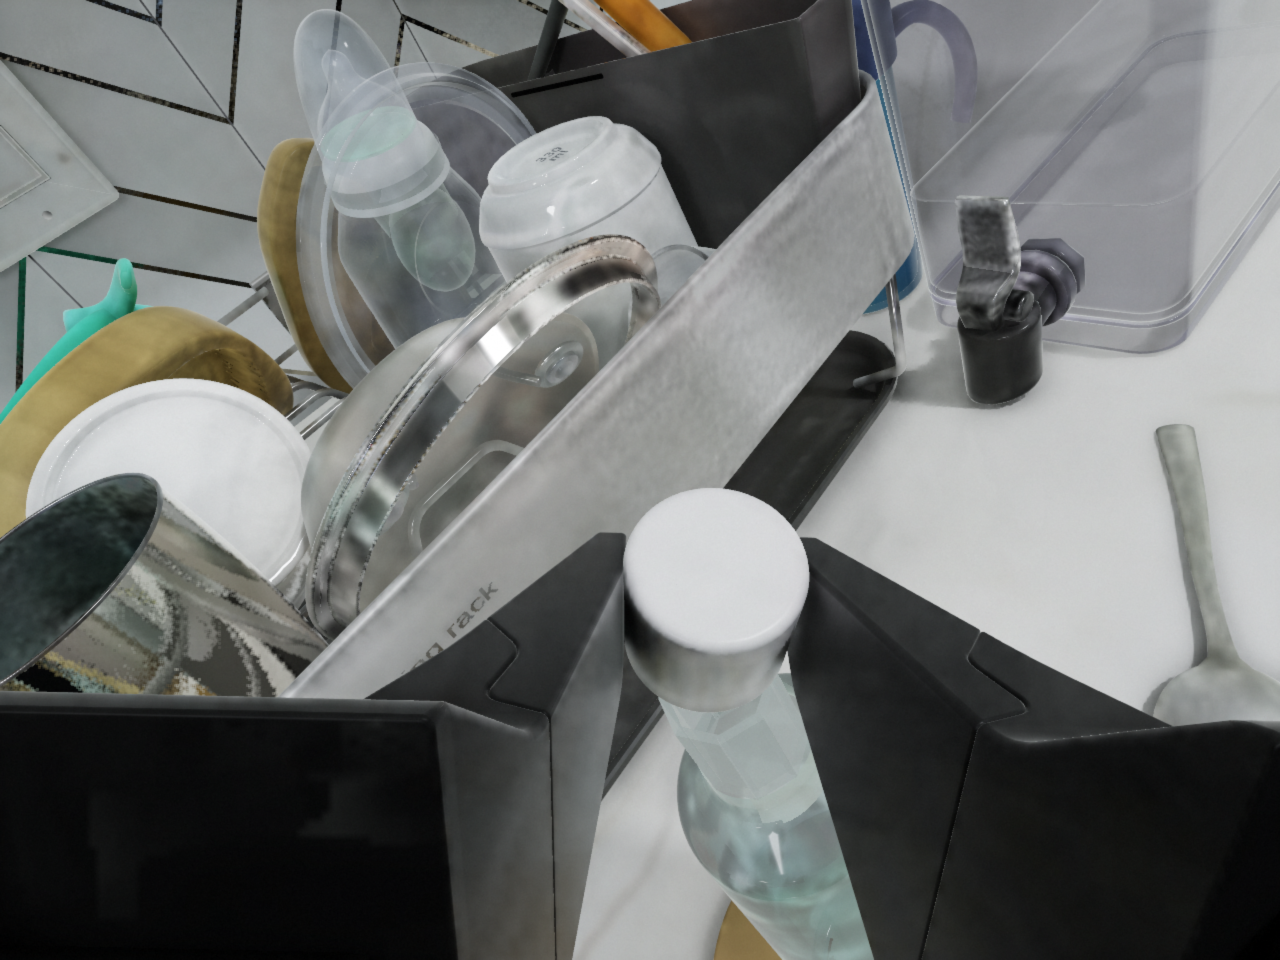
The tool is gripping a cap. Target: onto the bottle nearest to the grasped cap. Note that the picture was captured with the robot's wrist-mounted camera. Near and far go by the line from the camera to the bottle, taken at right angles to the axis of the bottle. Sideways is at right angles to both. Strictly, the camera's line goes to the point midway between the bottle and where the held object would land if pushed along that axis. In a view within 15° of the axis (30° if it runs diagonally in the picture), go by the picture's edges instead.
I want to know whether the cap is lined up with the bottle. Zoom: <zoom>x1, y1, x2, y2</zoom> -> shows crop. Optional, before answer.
<zoom>540, 480, 910, 850</zoom>
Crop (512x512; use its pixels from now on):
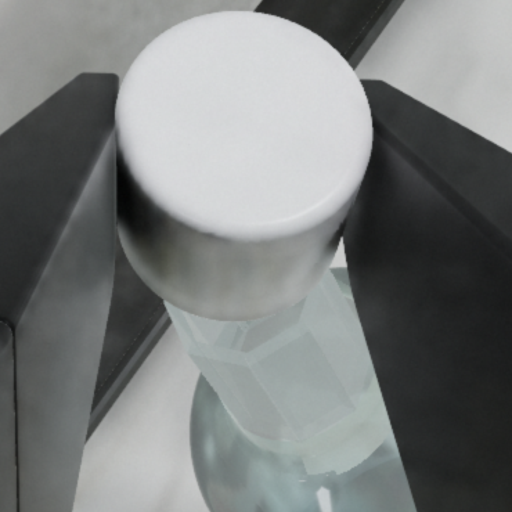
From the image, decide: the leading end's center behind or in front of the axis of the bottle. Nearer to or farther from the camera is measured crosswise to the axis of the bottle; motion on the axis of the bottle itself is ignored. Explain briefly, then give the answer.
Leading end at x=227, y=212, bottle at x=244, y=285
Gap along the axis ≈ 6.7 mm
Pushed straight on, it lands at x=248, y=247
Its miss has a component of 29.8 px away from the viewer
Scale that way ≈ 7.85 px/mm
Offset = 29.8 / 7.85 = 3.8 mm
So: Behind
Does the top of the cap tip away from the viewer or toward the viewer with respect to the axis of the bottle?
Toward
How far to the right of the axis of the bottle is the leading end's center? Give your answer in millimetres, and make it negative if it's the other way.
2.5
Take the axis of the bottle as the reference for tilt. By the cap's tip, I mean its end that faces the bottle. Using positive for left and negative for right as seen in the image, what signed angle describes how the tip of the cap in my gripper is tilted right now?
15°
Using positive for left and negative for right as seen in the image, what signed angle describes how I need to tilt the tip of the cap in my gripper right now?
-15°
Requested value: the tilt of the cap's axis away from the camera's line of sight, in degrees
24 degrees
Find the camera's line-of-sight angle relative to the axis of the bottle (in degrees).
36 degrees
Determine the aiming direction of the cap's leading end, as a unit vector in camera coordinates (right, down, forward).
[0.00, 0.57, 0.82]
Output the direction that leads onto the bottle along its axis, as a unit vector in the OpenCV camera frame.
[0.39, 0.69, 0.61]
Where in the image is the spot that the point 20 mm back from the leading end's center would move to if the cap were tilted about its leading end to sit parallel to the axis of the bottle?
x=153, y=88
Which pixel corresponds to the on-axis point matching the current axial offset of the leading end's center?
x=222, y=250
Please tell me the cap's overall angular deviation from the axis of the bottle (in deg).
26 degrees
